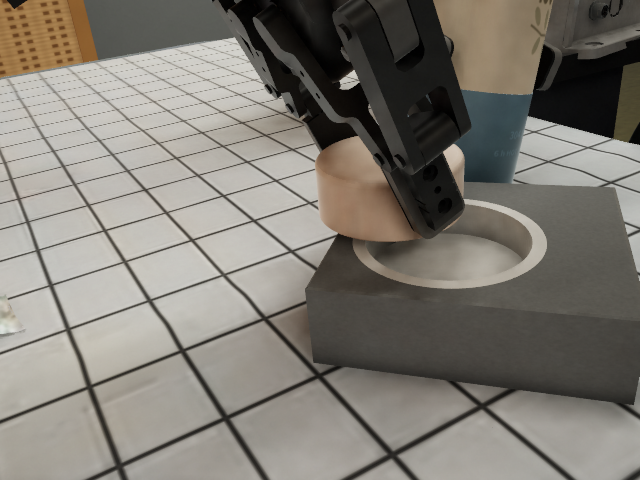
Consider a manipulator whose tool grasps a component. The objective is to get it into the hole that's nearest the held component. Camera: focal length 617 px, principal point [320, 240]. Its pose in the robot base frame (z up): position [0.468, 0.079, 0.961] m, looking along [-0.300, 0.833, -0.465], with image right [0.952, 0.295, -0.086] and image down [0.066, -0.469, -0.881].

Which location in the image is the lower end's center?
[389, 208]
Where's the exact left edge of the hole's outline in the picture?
[365, 238]
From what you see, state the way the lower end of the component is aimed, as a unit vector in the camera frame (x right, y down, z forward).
[0.08, 0.88, 0.46]
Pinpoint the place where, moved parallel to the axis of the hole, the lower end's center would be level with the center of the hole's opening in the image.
[390, 213]
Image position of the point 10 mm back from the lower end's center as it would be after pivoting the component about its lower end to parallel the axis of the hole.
[389, 188]
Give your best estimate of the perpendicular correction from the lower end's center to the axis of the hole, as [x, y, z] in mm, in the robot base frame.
[27.5, -19.7, 0.0]
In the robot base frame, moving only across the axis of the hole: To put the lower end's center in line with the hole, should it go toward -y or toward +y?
-y
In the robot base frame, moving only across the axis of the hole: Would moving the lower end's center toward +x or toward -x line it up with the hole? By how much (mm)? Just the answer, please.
27.5 mm +x
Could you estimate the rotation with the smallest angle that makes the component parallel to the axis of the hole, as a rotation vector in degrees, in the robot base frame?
[0, -1, 0]
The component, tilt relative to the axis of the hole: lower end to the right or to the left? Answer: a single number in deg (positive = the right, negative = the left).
-1
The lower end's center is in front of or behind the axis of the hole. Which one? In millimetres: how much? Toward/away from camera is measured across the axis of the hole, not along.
24.1 mm behind
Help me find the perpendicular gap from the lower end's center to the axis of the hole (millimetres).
33.9
